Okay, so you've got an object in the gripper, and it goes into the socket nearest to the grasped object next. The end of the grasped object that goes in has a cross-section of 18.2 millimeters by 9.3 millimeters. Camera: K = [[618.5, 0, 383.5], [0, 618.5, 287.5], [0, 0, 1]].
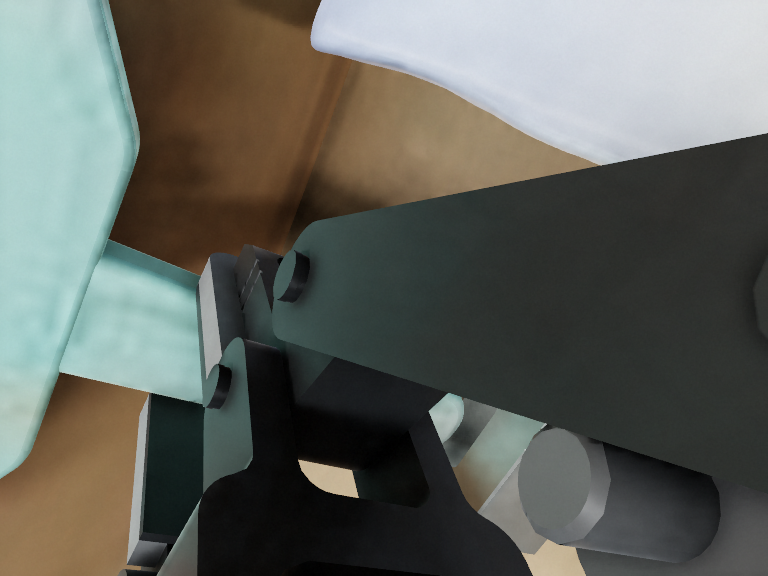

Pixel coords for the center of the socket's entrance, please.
(467, 421)
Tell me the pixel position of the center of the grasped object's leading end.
(452, 418)
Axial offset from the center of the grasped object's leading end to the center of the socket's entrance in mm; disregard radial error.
3 mm
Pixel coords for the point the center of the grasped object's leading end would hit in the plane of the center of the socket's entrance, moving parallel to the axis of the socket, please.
(462, 421)
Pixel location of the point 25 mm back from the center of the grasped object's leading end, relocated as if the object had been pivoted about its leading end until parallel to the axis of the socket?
(354, 392)
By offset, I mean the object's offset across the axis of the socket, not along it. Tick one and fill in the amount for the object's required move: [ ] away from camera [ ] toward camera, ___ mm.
Toward camera, 2 mm
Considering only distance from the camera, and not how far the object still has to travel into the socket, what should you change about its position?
Move it closer to the camera
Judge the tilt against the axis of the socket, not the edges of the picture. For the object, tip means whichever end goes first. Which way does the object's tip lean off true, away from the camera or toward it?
Away
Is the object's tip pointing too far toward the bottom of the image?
Yes
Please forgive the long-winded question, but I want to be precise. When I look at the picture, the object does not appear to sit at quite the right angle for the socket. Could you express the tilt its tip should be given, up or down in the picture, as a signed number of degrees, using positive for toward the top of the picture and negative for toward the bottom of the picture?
+2°
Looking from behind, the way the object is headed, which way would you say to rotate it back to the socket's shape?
Clockwise.
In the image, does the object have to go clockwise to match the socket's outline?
Yes.
